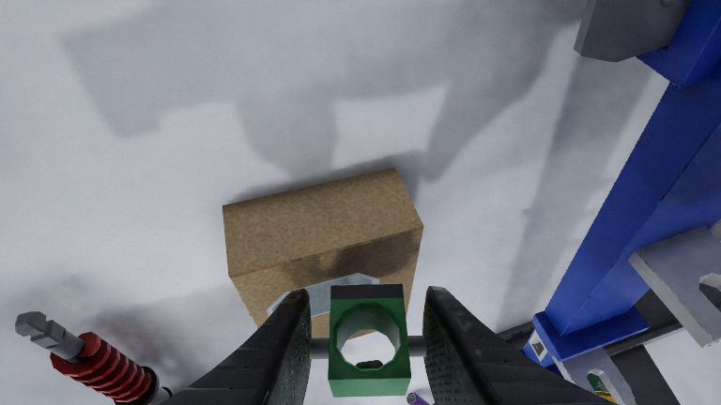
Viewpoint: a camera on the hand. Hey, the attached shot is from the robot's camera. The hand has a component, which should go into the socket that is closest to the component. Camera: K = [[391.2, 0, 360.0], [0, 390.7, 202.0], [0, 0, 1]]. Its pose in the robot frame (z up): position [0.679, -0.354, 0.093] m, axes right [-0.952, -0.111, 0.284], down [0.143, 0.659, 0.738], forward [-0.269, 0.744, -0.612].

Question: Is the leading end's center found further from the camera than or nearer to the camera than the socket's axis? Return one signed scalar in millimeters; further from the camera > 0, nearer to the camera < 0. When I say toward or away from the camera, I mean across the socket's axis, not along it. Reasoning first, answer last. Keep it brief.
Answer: Leading end at [366, 297], socket at [325, 298]
Gap along the axis ≈ 10.0 mm
Pushed straight in, it lands at [358, 271]
Its miss has a component of 15.9 px nearer to the camera
Scale that way ≈ 1.33 px/mm
Offset = 15.9 / 1.33 = 12.0 mm
So: -12.0
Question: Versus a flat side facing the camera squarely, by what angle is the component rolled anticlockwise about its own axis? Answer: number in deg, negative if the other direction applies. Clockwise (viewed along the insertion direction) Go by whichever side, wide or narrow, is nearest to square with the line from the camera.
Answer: -1
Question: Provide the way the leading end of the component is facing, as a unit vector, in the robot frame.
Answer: [-0.26, -0.05, -0.96]
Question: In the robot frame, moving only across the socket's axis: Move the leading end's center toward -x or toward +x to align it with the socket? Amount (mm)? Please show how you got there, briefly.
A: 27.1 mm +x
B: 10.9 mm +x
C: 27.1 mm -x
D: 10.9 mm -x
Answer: Move to the right ≈ -13.7 mm, along [-0.98, -0.21, 0.00]
Move further from the camera ≈ 12.0 mm, along [-0.21, 0.98, 0.00]
x: -13.7 × -0.98 + 12.0 × -0.21 = 10.9 mm
So: B
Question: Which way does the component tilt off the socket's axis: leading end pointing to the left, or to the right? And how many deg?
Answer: right, 16°
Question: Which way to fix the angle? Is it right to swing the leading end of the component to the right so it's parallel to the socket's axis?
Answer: no
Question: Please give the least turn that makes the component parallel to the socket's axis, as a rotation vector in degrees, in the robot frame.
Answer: [3, -15, 0]
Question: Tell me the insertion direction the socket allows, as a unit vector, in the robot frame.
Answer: [0.00, 0.00, -1.00]
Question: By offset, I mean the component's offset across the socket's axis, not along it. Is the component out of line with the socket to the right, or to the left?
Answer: right
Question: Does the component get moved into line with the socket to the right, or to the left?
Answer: left
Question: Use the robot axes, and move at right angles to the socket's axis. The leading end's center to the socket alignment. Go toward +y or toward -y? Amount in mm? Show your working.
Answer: Move to the right ≈ -13.7 mm, along [-0.98, -0.21, 0.00]
Move further from the camera ≈ 12.0 mm, along [-0.21, 0.98, 0.00]
y: -13.7 × -0.21 + 12.0 × 0.98 = 14.6 mm
So: +y, 14.6 mm
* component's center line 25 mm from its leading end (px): [369, 379]
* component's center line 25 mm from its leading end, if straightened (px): [392, 375]
